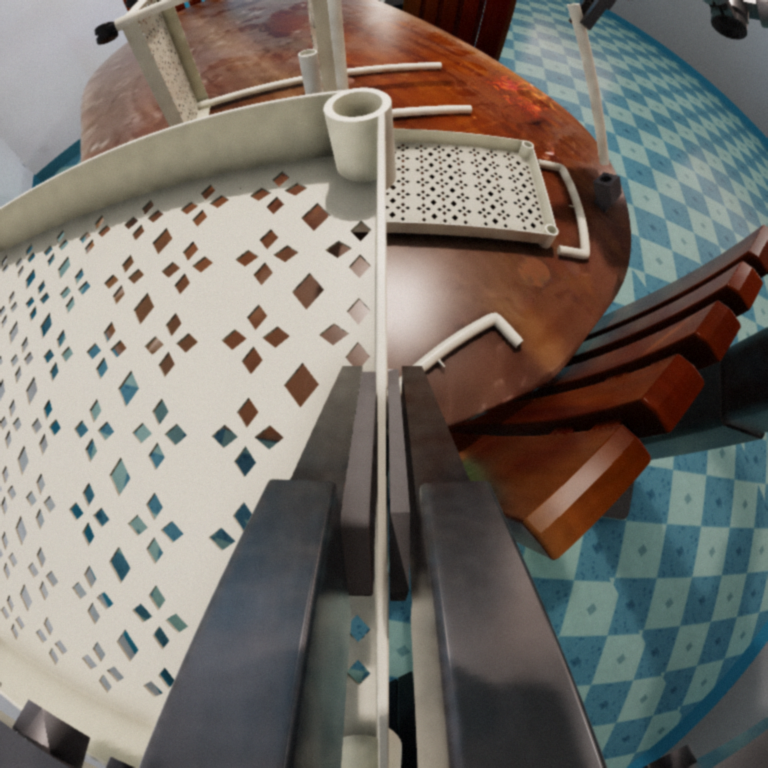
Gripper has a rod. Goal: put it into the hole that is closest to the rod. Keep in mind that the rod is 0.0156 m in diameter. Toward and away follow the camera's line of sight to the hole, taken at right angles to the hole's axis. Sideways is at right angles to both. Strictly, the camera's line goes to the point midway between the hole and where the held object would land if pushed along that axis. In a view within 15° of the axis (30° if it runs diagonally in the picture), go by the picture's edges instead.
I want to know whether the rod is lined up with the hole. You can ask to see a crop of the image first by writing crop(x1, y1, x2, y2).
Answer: crop(540, 120, 640, 220)
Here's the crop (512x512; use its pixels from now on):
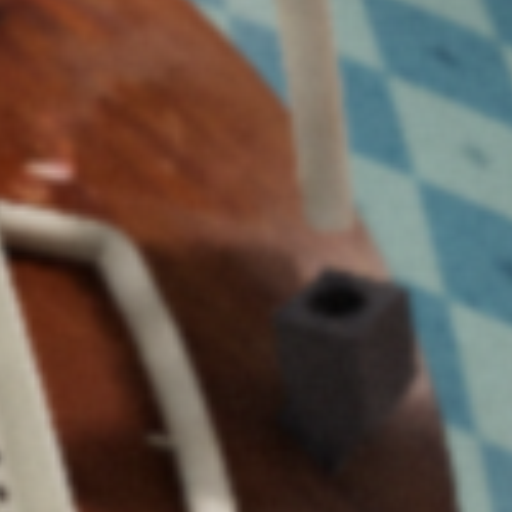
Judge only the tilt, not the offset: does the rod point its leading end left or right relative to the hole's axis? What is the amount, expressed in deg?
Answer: left, 4 degrees
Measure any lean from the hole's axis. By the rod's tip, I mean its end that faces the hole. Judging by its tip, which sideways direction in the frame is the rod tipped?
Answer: Left
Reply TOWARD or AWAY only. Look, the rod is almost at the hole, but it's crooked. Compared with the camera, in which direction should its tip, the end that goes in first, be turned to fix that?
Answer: TOWARD
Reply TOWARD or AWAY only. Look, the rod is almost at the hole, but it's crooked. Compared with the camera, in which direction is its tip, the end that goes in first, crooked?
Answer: AWAY
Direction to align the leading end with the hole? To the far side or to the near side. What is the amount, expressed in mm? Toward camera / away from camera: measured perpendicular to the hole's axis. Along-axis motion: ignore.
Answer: Can't tell exactly from this view: probably between 9 mm to the near side and 5 mm to the far side. A closer look or another angle would help.
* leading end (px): (329, 219)
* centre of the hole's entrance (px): (337, 302)
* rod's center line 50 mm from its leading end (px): (312, 72)
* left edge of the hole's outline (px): (307, 303)
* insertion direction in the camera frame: [0.46, 0.53, 0.71]
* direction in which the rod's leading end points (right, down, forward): [0.44, 0.46, 0.77]
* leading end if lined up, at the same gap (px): (322, 215)
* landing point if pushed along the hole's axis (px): (344, 305)
